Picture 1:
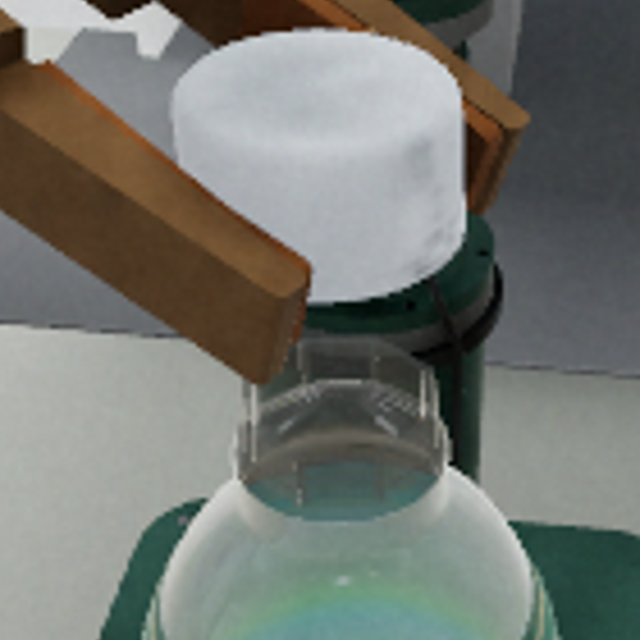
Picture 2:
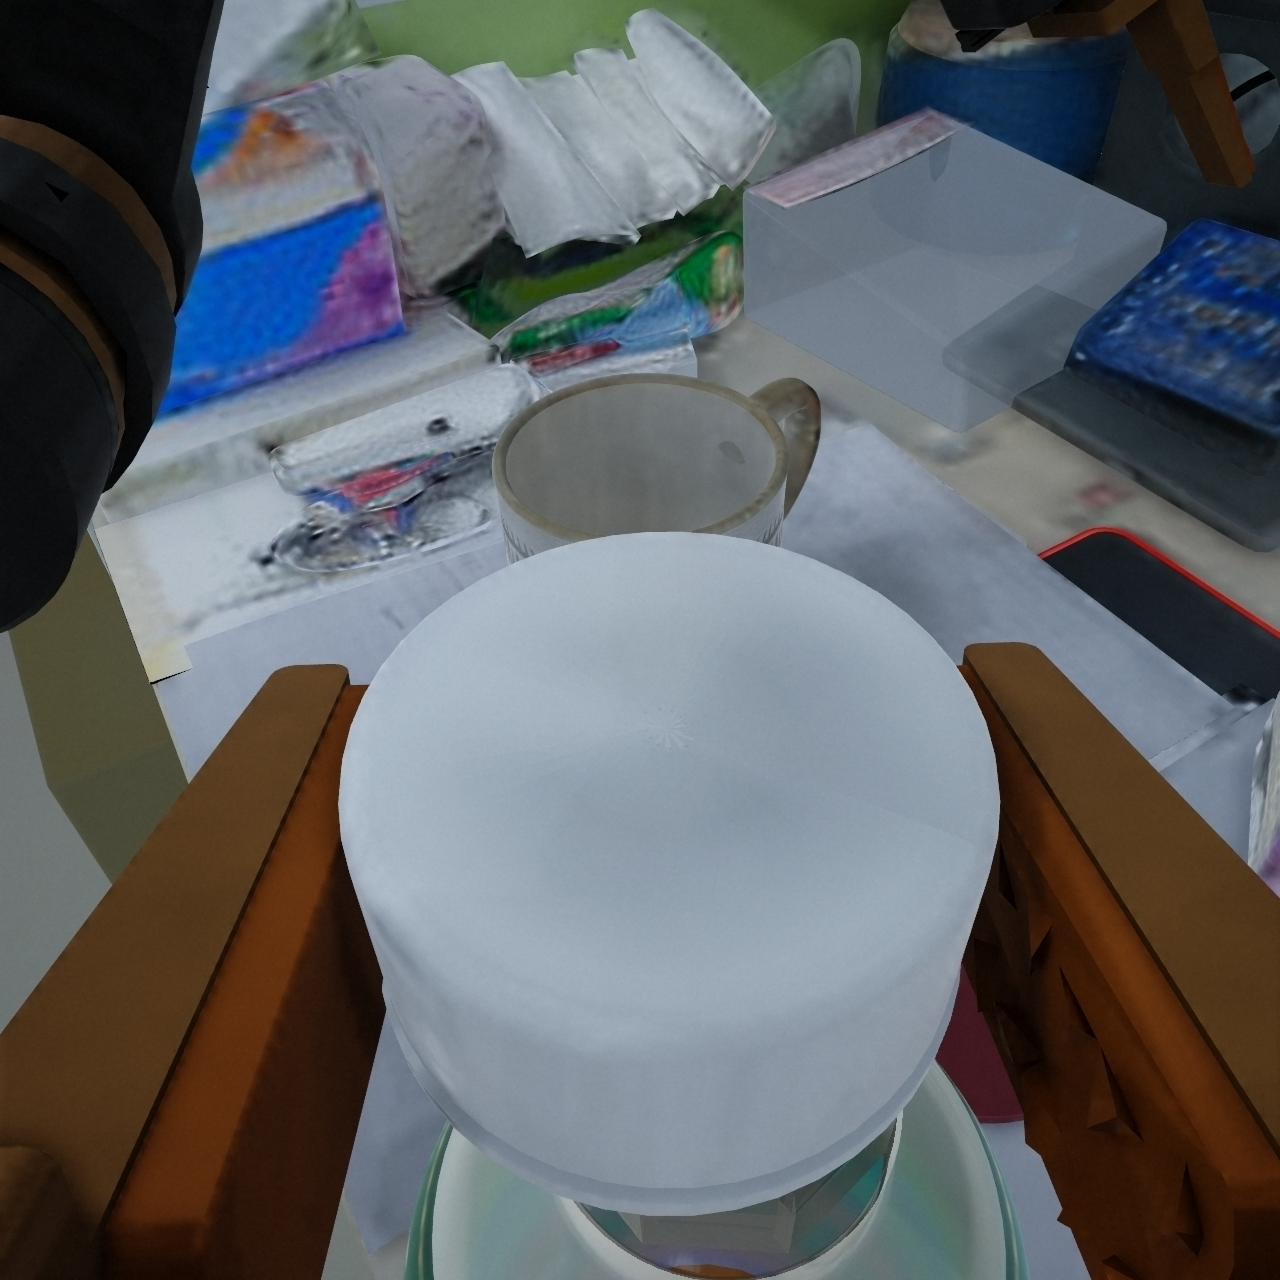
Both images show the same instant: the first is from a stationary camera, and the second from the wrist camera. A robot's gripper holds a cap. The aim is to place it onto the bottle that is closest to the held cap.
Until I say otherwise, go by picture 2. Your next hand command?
Move the cap 3 mm right and 3 mm farther from the camera. Then guide it straight on.
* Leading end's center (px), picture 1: (327, 224)
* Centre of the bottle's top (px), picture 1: (338, 394)
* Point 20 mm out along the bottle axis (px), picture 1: (330, 250)
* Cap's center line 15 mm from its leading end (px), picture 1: (318, 95)
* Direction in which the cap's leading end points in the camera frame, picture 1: [-0.04, 0.71, 0.70]
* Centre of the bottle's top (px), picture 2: (720, 1030)
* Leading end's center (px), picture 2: (667, 919)
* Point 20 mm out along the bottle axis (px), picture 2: (728, 868)
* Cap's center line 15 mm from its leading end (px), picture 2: (666, 743)
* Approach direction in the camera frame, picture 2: [0.03, 0.71, 0.71]
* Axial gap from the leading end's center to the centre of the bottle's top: 20 mm
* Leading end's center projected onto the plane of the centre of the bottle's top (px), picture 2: (670, 1078)
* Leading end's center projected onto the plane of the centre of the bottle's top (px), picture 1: (336, 369)
